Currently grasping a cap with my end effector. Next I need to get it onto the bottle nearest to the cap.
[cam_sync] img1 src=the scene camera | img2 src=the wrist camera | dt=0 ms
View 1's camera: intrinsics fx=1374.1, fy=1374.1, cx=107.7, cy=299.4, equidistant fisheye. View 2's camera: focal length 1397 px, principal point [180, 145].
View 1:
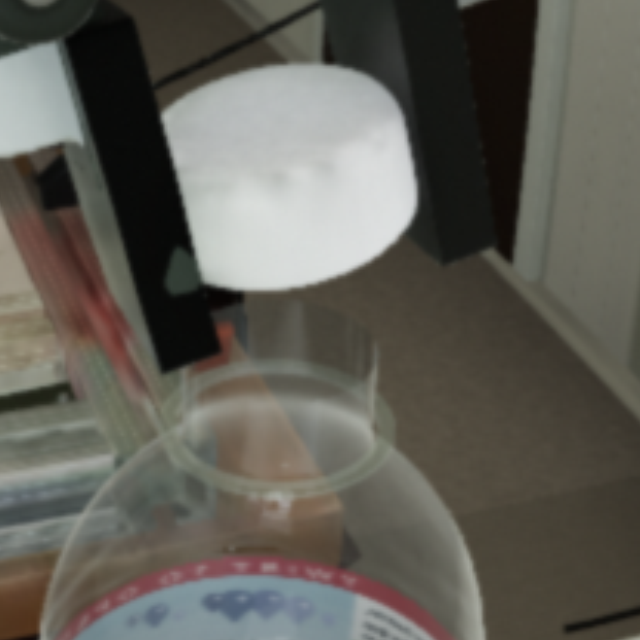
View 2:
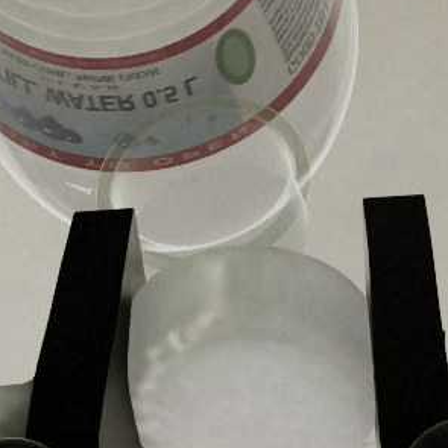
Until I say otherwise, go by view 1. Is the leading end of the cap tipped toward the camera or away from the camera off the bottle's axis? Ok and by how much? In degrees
7 deg away
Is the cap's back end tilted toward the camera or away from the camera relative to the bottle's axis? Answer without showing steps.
Toward
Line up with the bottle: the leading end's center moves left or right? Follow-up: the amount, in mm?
0.3 mm left
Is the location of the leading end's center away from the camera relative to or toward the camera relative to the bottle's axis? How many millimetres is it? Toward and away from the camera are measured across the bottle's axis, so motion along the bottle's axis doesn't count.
0.4 mm toward
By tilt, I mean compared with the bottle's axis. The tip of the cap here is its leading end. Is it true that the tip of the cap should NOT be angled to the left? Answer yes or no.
no
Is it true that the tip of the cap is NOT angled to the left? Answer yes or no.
yes
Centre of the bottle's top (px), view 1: [279, 348]
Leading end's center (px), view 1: [286, 214]
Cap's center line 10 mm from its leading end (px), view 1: [270, 133]
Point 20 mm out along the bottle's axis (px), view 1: [284, 188]
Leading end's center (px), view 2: [250, 335]
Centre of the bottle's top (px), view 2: [219, 238]
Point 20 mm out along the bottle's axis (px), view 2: [254, 350]
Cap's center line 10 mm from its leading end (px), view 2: [249, 403]
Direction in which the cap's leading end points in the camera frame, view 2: [0.05, -0.62, 0.78]
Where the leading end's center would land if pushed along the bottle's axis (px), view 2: [220, 240]
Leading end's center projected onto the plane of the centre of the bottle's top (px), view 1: [282, 350]
